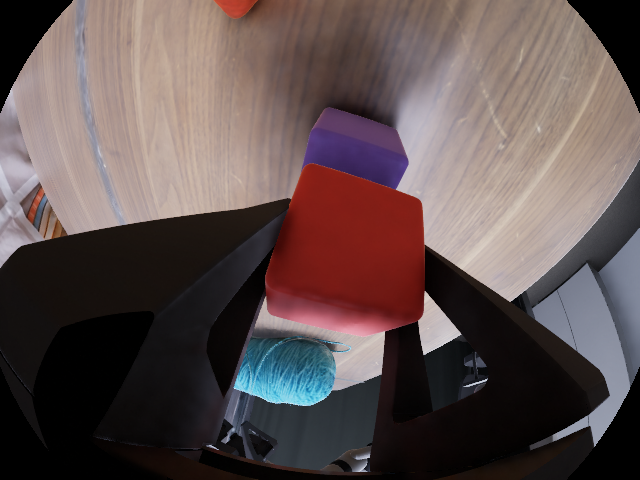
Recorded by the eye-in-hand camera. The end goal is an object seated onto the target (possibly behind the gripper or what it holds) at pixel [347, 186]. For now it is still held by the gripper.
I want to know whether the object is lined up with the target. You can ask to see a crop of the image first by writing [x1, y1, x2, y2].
[220, 70, 500, 350]
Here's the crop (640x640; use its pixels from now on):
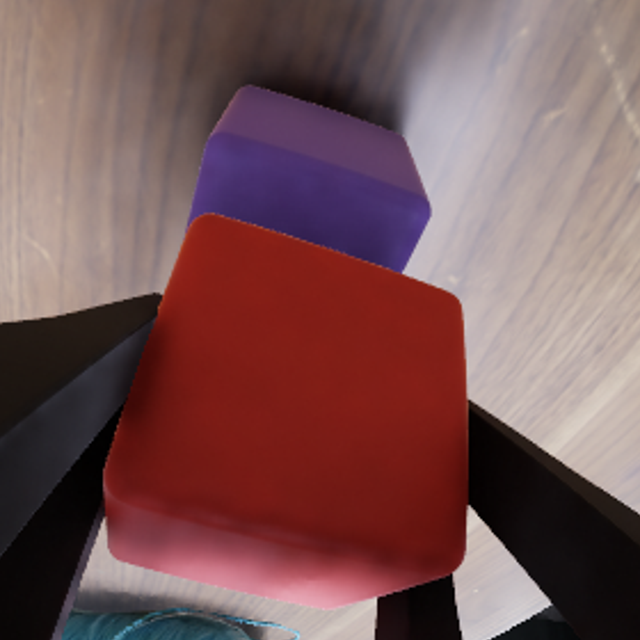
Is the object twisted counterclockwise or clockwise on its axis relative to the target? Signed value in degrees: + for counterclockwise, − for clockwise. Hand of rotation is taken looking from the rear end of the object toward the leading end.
-1
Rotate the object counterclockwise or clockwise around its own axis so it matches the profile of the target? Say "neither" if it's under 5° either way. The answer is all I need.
neither
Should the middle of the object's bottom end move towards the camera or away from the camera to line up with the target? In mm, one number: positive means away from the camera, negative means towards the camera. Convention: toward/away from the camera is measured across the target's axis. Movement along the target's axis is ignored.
-2.7
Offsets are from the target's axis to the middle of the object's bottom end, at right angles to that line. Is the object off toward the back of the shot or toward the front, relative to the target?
Toward the back
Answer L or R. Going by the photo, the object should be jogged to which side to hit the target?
L
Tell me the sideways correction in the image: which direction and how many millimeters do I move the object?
Left, 2.3 mm
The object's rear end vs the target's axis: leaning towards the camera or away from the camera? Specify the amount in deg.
14° away
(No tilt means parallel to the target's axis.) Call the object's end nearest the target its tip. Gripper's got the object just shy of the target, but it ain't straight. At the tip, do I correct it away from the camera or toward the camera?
Away
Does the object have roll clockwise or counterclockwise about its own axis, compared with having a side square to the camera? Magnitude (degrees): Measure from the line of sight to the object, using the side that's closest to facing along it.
12° clockwise
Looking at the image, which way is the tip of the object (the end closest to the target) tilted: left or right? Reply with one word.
right
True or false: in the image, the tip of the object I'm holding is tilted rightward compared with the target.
True
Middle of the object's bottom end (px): (297, 325)
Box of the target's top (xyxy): [168, 137, 435, 370]
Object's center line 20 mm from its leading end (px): (278, 430)
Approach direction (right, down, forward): [0.16, -0.70, 0.69]
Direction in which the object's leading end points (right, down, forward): [0.20, -0.84, 0.50]
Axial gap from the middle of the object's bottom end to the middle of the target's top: 14.1 mm
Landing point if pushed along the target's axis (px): (301, 280)
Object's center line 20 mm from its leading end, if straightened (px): (288, 413)
